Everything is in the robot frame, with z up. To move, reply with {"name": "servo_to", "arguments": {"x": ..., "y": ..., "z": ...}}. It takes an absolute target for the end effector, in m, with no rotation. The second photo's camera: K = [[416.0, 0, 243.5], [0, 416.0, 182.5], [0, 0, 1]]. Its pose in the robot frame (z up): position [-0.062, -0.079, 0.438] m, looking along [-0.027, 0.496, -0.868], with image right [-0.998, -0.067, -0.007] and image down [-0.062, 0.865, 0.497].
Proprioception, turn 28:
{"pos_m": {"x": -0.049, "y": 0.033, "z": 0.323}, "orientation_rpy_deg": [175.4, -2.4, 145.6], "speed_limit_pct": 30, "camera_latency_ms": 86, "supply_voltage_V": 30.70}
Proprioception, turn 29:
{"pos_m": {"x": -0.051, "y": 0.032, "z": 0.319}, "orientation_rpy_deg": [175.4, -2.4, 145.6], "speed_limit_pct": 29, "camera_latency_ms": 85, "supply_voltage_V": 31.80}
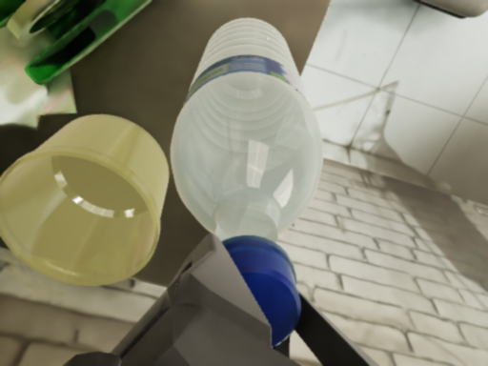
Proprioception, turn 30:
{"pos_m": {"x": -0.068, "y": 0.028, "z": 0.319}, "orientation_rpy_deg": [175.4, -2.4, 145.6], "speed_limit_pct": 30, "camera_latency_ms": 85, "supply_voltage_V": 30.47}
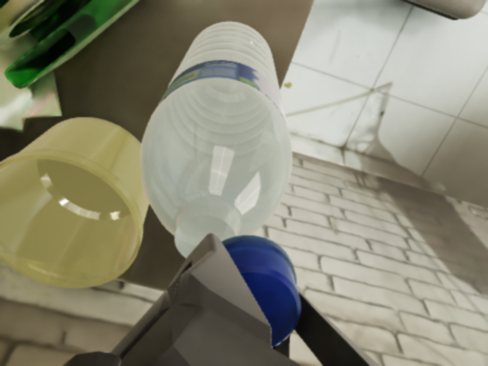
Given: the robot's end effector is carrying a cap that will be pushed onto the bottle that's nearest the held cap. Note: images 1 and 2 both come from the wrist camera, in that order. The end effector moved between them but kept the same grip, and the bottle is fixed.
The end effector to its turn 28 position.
{"name": "servo_to", "arguments": {"x": -0.049, "y": 0.033, "z": 0.323}}
